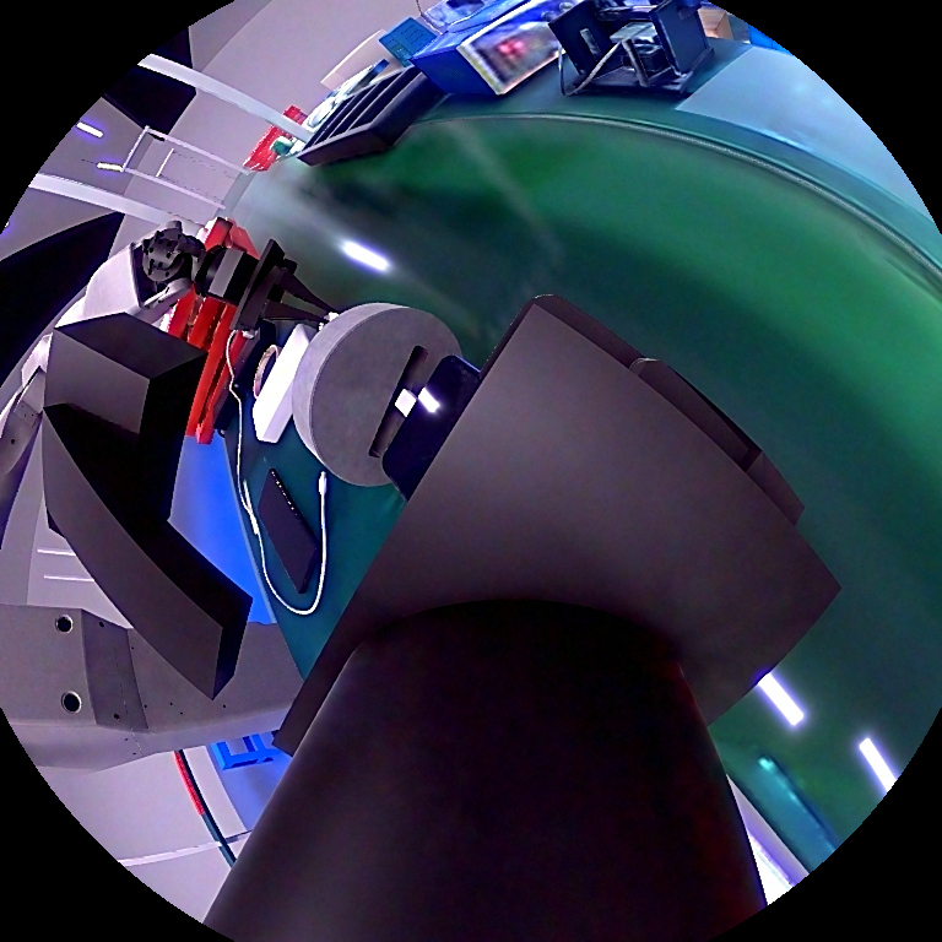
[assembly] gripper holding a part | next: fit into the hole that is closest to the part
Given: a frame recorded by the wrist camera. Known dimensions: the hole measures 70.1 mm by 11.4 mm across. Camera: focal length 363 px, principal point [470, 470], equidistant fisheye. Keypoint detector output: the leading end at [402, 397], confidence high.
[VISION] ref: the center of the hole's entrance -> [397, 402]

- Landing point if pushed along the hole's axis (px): [399, 396]
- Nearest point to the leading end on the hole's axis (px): [400, 404]
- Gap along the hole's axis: 2.4 mm
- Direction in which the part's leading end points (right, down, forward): [-0.58, -0.59, 0.57]
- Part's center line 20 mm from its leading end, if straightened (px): [423, 408]
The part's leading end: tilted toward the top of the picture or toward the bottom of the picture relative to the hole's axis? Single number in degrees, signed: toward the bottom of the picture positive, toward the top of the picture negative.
-11
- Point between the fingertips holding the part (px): [514, 511]
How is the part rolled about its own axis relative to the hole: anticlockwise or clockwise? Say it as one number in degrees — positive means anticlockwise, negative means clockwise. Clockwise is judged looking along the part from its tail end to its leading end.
0
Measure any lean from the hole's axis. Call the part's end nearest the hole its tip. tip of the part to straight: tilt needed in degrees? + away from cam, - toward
-3°
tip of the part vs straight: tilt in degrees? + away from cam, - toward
+3°
